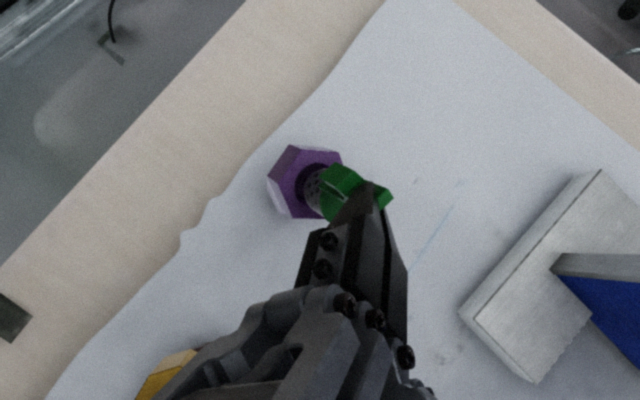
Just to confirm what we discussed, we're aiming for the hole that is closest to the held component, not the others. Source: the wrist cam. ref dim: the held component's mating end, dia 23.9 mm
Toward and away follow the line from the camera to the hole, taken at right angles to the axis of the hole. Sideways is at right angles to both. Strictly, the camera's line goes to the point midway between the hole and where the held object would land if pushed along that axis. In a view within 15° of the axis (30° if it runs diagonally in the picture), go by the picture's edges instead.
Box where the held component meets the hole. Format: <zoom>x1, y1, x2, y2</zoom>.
<zoom>260, 110, 450, 300</zoom>
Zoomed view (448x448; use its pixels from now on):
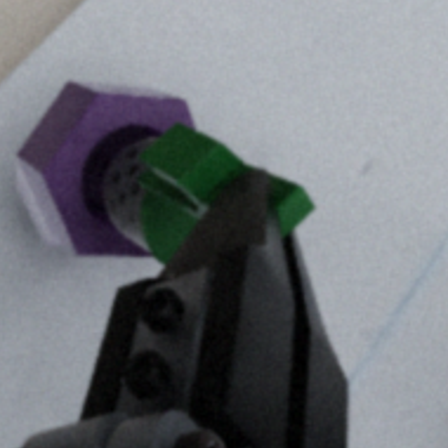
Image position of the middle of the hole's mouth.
(132, 178)
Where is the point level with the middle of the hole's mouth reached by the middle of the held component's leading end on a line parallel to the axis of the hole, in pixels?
(140, 182)
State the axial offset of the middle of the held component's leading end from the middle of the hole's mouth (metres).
0.0021 m
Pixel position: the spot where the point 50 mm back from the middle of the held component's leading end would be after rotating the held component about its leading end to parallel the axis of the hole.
(259, 250)
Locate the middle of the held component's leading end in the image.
(144, 184)
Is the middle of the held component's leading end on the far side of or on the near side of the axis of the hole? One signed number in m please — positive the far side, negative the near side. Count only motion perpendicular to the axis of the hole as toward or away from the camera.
0.0021
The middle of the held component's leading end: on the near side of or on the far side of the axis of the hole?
Far side
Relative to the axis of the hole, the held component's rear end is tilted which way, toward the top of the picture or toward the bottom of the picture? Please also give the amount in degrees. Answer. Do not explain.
Up, 1°
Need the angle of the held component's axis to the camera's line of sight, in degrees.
28°
